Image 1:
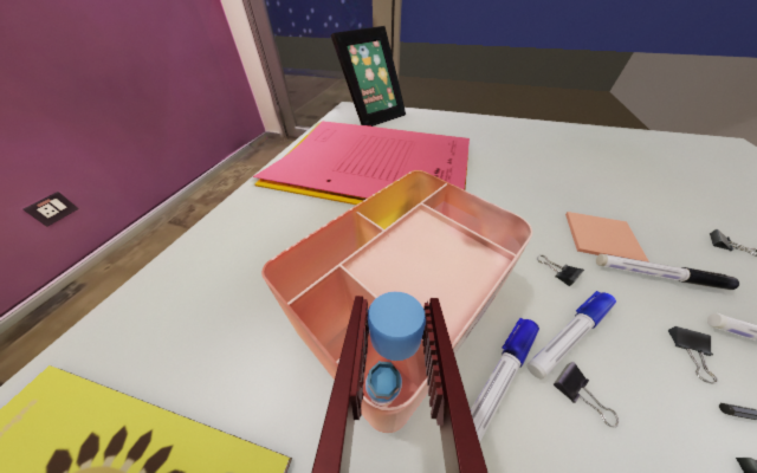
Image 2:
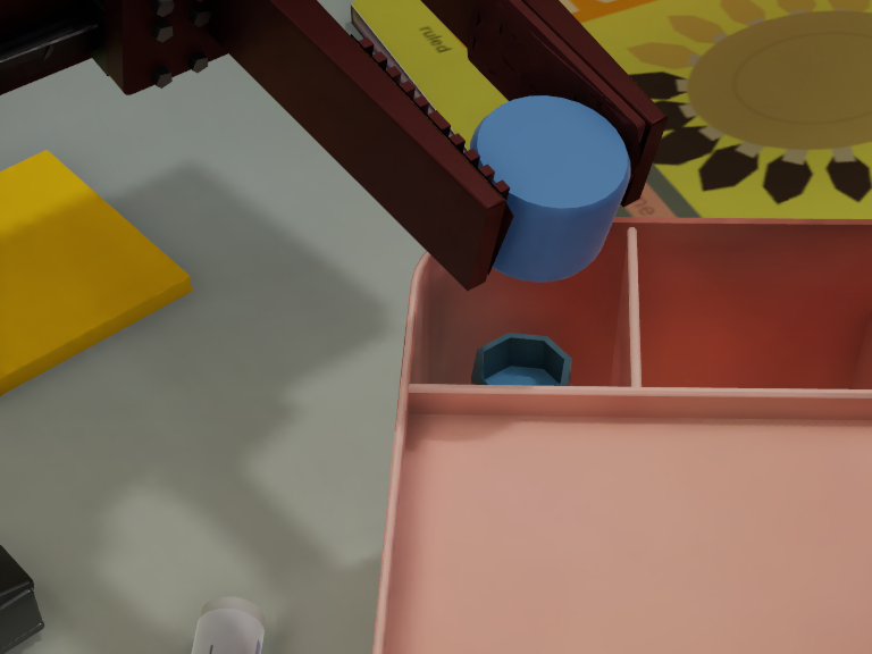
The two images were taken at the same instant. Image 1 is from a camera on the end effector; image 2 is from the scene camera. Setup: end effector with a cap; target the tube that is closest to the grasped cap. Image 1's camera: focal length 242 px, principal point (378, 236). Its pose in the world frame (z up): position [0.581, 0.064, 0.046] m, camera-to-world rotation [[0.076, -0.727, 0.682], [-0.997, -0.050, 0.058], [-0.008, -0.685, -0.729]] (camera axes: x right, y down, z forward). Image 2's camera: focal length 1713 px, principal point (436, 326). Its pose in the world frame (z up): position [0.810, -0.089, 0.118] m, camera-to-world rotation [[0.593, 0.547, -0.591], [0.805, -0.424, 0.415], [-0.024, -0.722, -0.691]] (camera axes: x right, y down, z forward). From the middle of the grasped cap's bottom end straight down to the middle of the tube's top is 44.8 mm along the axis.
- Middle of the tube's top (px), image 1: (384, 378)
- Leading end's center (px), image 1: (395, 338)
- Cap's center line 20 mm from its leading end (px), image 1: (396, 313)
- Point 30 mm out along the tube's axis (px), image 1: (384, 364)
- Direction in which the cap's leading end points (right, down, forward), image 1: [0.02, 0.82, 0.57]
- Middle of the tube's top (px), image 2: (521, 367)
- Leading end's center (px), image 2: (531, 230)
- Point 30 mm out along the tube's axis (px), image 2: (523, 255)
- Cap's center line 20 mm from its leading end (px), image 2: (551, 154)
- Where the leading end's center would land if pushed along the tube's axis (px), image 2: (528, 402)
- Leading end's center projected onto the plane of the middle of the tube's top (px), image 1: (392, 364)

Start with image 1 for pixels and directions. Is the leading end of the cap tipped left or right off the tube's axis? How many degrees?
Right, 1 degree

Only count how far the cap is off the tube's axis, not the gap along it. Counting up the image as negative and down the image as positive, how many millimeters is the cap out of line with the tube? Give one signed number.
-8 mm

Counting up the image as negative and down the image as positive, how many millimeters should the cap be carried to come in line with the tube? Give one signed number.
+8 mm

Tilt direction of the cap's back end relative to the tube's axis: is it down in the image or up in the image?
Up
